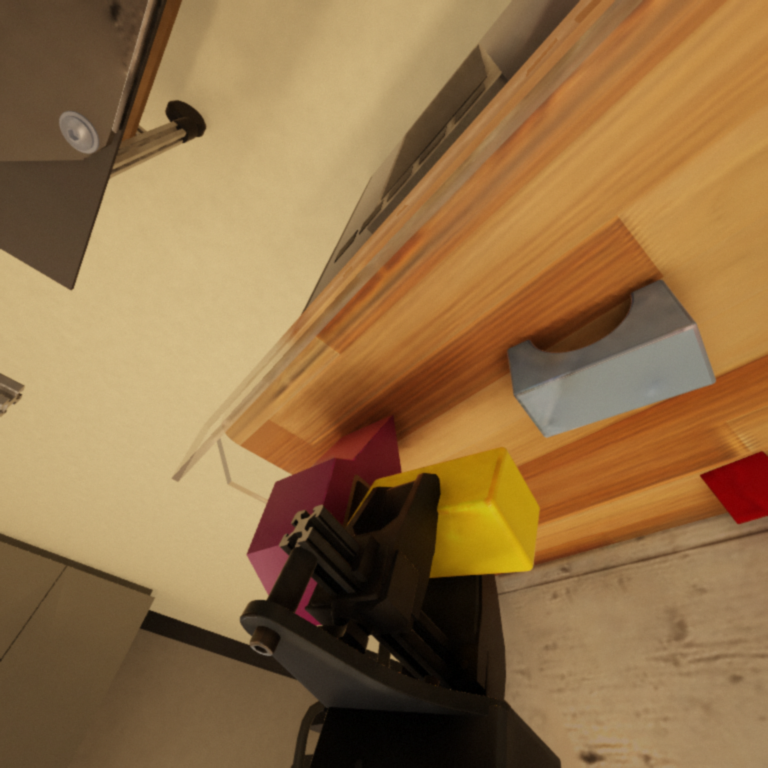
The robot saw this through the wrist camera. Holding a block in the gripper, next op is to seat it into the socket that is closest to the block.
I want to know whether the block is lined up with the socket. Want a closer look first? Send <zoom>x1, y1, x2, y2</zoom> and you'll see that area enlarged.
<zoom>300, 400, 550, 650</zoom>
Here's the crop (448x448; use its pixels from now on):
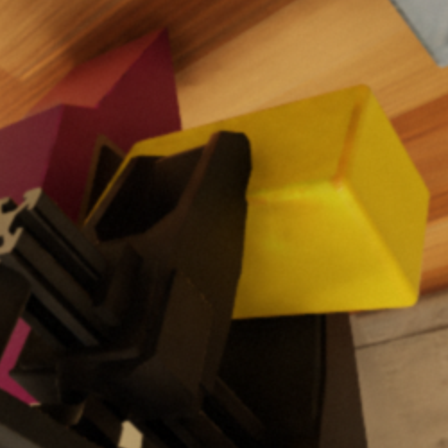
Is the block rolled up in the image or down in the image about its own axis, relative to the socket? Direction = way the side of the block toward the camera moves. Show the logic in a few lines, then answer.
Across its leading end, its midline runs from x=106, y=181 to x=172, y=276
Matched to the socket, that would run from x=99, y=198 to x=177, y=258
So it's rolled about 18° up in the image
=> up
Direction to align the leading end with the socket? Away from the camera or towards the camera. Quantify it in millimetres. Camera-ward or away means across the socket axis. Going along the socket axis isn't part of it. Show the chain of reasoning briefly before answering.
Leading end at x=140, y=229, socket at x=132, y=232
Gap along the axis ≈ 2.3 mm
Pushed straight in, it lands at x=132, y=232
Its miss has a component of 0.2 px away from the camera
Scale that way ≈ 2.7 px/mm
Offset = 0.2 / 2.7 = 0.1 mm
=> towards, 0.1 mm
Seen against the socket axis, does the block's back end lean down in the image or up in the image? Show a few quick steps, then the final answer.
Leading end at x=140, y=229
50 mm back along its center line: x=340, y=195
If it were straight, that would be at x=340, y=175
The difference has a component of 19.5 px down in the image
At about 5.57 px/mm, that's 19.5 / 5.57 = 3.5 mm
Its back end leans asin(3.5 / 50) = 4° that way, so its leading end points up in the image
=> down
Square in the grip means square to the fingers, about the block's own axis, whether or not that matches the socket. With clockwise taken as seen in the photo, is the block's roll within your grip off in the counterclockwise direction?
No
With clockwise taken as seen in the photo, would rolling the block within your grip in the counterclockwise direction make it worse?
No
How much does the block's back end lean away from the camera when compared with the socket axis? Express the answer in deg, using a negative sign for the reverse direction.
-3
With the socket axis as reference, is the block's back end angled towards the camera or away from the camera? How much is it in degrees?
towards, 3°
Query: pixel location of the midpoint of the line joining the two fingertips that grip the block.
x=241, y=210
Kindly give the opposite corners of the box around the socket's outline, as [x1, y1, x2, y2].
[74, 141, 179, 328]
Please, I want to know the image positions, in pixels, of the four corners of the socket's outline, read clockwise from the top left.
x=102, y=141, x=179, y=205, x=164, y=328, x=74, y=266
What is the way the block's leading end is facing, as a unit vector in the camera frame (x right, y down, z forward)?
[-0.76, 0.33, 0.56]
